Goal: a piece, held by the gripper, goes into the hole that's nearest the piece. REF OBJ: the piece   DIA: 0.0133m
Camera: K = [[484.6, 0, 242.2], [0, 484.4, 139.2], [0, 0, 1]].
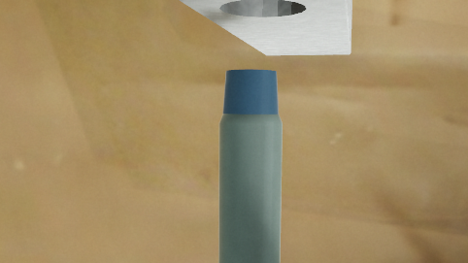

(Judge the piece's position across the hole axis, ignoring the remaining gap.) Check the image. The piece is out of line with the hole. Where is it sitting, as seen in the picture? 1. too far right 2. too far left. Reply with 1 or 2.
2
